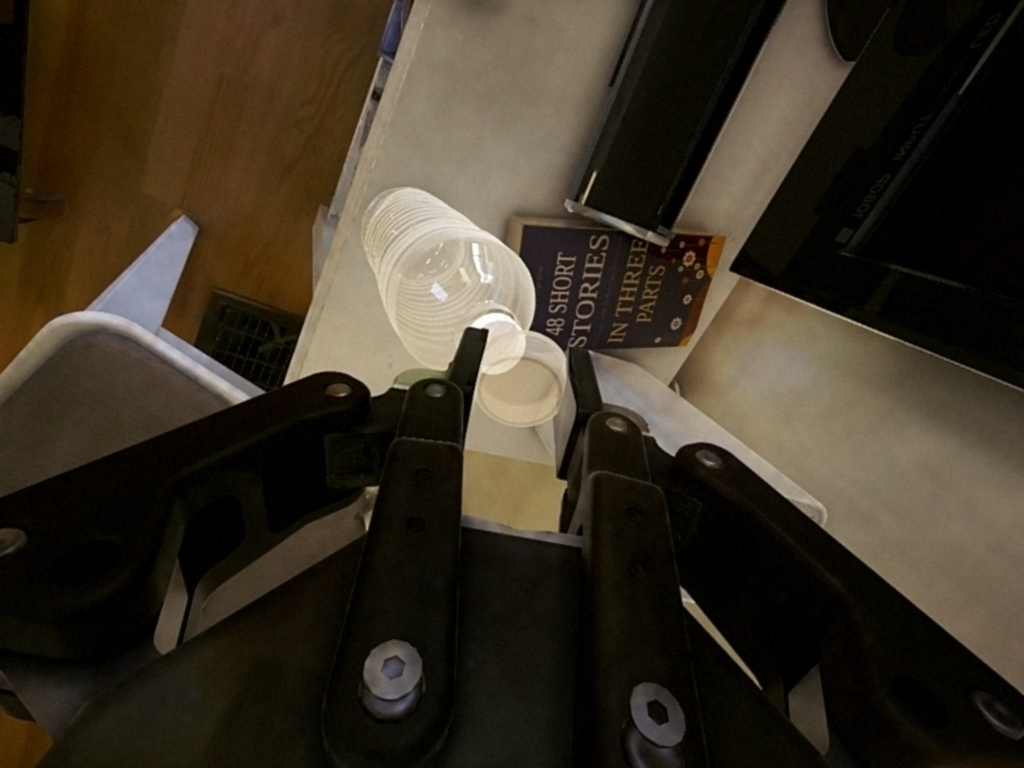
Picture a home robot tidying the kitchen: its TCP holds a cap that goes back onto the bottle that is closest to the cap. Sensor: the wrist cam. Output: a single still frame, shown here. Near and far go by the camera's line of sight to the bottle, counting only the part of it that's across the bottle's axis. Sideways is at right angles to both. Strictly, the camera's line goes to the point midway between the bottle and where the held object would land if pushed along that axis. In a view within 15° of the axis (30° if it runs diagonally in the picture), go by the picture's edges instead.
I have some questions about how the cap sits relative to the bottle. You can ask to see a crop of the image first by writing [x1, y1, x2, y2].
[420, 260, 620, 460]
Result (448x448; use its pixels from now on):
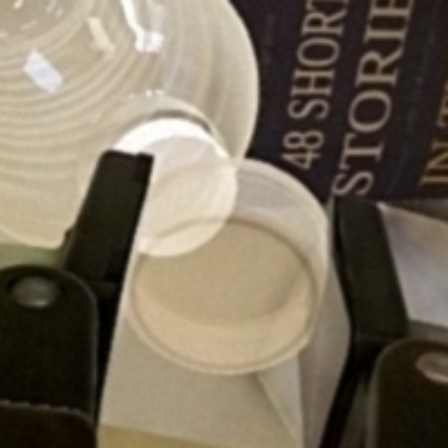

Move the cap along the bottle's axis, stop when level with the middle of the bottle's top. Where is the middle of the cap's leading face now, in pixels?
(160, 163)

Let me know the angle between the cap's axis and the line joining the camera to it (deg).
34

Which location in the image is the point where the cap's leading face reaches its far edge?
(276, 320)

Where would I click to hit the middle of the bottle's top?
(174, 197)

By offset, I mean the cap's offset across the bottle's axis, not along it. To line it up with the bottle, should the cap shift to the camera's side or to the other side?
the other side

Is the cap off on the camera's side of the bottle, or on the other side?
the camera's side

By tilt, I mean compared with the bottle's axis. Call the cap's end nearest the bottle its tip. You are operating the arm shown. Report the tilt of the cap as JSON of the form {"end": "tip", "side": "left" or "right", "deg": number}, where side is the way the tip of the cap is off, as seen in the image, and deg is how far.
{"end": "tip", "side": "right", "deg": 23}

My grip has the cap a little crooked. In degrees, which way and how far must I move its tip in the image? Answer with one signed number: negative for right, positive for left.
23°

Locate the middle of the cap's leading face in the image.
(227, 247)

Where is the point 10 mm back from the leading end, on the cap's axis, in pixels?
(223, 291)

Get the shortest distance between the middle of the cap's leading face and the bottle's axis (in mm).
6.7
